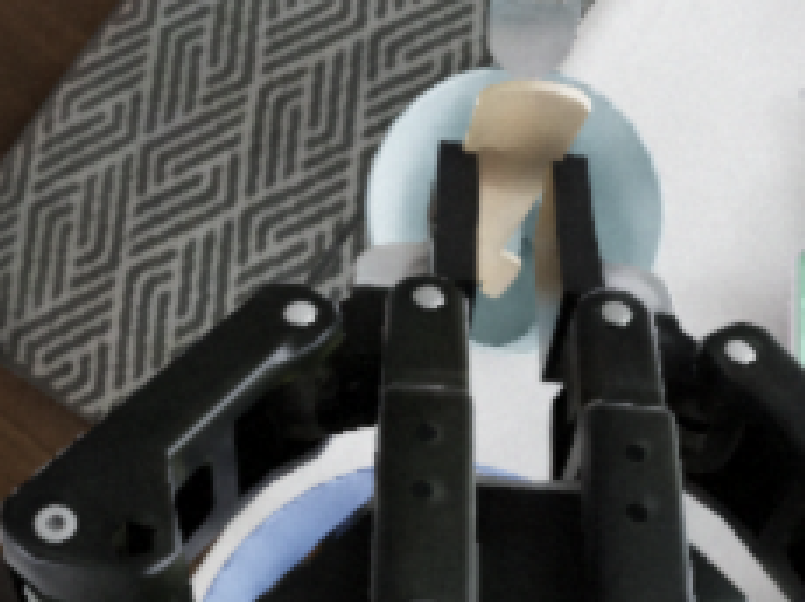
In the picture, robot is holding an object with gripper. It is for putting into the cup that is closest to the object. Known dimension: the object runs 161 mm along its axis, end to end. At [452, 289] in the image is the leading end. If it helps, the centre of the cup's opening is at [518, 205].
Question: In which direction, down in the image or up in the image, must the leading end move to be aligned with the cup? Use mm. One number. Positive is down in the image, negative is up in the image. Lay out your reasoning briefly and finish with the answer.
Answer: Leading end at [452, 289], cup at [518, 205]
Gap along the axis ≈ 2.9 mm
Pushed straight in, it lands at [452, 291]
Its miss has a component of 87.0 px down in the image
Scale that way ≈ 3.37 px/mm
Offset = 87.0 / 3.37 = 25.8 mm
Answer: -25.8
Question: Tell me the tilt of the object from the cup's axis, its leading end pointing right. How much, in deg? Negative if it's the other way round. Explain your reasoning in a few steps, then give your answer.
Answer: Leading end at [452, 289]
50 mm back along its center line: [470, 250]
If it were straight, that would be at [463, 252]
The difference has a component of 7.0 px right
At about 4.13 px/mm, that's 7.0 / 4.13 = 1.7 mm
Its rear end leans asin(1.7 / 50) = 2° that way, so its leading end points left
Answer: -2
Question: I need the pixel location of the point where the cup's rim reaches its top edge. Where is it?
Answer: [516, 69]
